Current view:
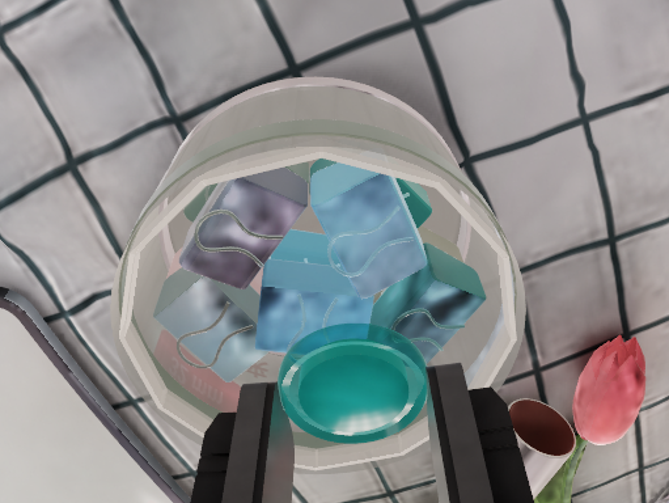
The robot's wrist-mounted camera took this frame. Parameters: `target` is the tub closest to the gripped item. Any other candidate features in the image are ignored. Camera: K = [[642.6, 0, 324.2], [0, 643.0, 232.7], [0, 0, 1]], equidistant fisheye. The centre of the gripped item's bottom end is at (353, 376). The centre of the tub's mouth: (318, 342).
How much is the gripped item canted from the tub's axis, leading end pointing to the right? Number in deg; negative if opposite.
1
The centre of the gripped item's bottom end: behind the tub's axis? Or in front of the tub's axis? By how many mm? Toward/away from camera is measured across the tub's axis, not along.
9 mm in front
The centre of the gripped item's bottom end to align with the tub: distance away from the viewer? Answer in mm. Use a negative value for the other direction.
9
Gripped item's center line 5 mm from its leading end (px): (353, 394)
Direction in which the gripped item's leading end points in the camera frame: [0.01, -0.51, 0.86]
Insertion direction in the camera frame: [-0.01, -0.51, 0.86]
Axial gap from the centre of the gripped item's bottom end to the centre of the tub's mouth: 22 mm
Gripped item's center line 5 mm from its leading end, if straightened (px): (354, 394)
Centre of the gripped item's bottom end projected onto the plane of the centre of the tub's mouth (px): (348, 309)
